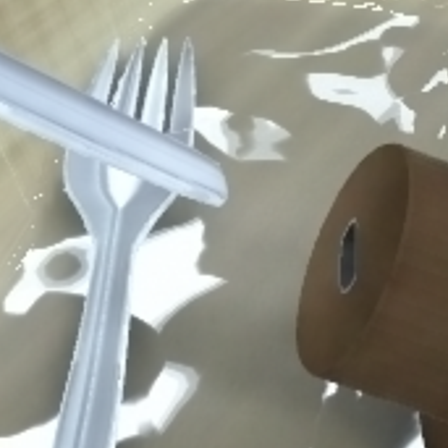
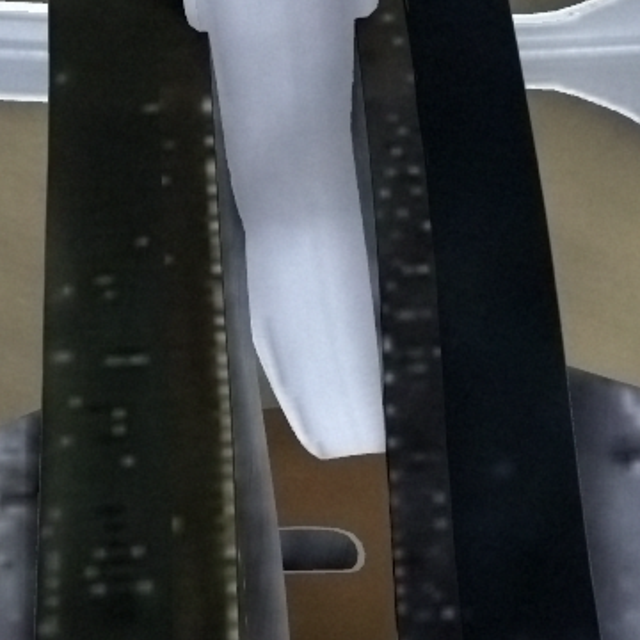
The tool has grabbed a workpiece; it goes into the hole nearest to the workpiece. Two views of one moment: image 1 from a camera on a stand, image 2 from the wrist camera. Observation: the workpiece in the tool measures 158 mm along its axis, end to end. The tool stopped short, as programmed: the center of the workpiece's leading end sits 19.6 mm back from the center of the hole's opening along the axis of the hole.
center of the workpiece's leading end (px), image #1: (224, 188)
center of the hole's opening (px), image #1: (347, 257)
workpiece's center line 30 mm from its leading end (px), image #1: (39, 107)
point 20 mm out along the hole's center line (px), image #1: (215, 209)
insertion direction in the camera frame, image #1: [0.94, 0.33, 0.08]
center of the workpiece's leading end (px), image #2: (357, 447)
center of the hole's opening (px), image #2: (298, 549)
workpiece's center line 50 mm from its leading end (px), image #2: (293, 191)
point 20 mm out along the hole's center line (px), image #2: (322, 429)
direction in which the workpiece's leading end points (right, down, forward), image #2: [0.10, 0.43, 0.90]
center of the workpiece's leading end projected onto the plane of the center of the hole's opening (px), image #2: (329, 564)
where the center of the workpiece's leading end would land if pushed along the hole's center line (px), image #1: (353, 234)

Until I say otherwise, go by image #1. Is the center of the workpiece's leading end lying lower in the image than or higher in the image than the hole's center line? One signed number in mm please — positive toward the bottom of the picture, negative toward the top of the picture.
-3.2

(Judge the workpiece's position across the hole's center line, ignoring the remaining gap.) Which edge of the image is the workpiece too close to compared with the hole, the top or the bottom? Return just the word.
top

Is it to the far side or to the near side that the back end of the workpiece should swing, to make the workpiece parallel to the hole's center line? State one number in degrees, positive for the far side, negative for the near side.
21

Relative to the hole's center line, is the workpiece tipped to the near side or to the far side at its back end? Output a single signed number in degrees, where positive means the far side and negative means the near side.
-21

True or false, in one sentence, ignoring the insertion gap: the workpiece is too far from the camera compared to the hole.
True, it is too far from the camera.

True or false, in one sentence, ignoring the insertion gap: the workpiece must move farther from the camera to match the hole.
False, it must not move farther from the camera.

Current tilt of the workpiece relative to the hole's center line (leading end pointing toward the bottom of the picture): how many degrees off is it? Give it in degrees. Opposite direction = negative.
3

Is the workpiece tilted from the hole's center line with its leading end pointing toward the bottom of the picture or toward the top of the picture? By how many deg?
down, 3°
